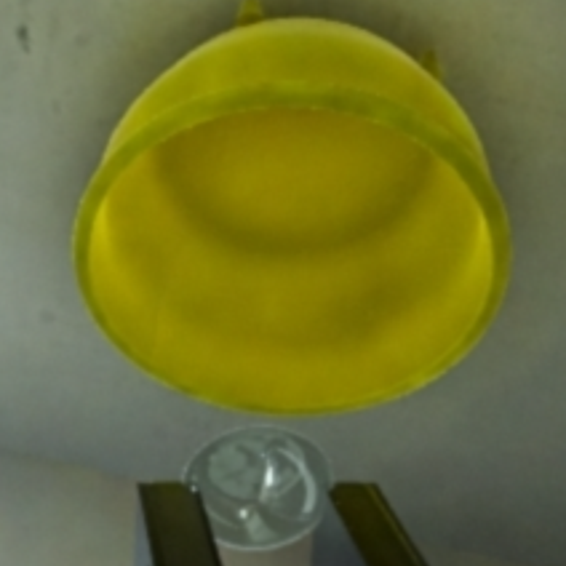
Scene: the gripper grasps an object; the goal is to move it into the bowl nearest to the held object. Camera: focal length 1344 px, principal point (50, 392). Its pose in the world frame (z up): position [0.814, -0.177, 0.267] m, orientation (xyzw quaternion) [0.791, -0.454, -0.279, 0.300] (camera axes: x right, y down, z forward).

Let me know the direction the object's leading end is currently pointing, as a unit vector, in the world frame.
[-0.12, 0.14, -0.98]
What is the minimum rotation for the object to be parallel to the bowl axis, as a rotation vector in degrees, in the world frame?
[-8, -7, 0]
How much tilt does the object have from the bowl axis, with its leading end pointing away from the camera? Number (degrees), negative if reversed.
2.0
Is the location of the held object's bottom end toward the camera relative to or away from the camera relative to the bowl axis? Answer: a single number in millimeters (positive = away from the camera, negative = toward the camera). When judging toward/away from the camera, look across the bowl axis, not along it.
6.0
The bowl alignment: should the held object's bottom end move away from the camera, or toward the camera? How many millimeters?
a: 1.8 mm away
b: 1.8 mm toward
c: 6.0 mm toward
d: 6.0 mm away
c
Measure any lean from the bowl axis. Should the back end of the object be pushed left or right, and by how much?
Left, 10.2°
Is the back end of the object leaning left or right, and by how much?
Right, 10.2°
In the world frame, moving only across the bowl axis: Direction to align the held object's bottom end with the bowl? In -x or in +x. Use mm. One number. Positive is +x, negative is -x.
6.0
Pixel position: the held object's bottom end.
(254, 467)
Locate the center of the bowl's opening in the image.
(284, 274)
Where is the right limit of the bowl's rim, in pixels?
(489, 288)
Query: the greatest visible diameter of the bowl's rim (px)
402
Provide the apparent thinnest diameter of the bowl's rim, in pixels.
298
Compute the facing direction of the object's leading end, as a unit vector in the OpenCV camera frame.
[-0.01, -0.71, 0.71]
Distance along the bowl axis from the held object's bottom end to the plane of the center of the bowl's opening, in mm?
29.8 mm
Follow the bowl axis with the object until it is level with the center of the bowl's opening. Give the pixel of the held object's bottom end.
(269, 305)
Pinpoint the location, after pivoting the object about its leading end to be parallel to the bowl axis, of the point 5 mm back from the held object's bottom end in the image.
(252, 498)
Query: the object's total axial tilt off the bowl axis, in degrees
10.4
